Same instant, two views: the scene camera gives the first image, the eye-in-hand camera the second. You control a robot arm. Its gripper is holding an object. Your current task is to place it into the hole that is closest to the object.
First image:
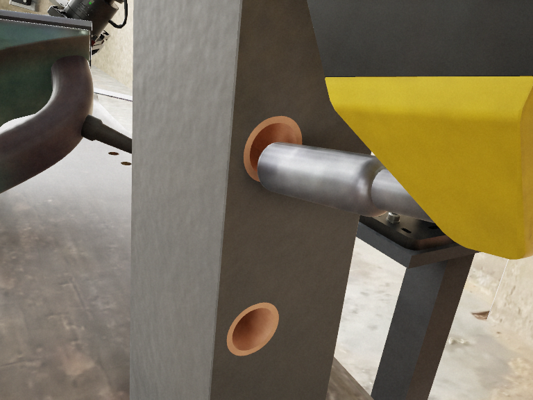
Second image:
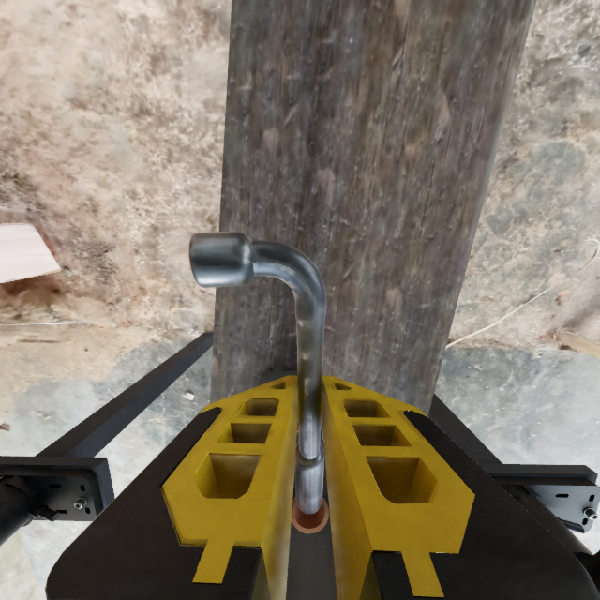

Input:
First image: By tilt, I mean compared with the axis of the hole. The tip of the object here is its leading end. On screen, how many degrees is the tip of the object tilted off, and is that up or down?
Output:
12°, down

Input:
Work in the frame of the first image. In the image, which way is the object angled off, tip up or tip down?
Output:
Tip down

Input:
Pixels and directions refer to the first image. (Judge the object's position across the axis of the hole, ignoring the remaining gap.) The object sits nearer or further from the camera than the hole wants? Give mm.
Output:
Further, 1.6 mm.

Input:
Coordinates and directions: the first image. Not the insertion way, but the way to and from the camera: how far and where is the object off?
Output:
1.6 mm too far from the camera

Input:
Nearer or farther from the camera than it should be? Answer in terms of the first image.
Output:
farther

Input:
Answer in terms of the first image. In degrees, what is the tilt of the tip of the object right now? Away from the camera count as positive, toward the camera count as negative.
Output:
+5°

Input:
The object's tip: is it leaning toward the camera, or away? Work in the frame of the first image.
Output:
away

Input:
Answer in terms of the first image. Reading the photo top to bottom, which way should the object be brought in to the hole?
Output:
Toward the top
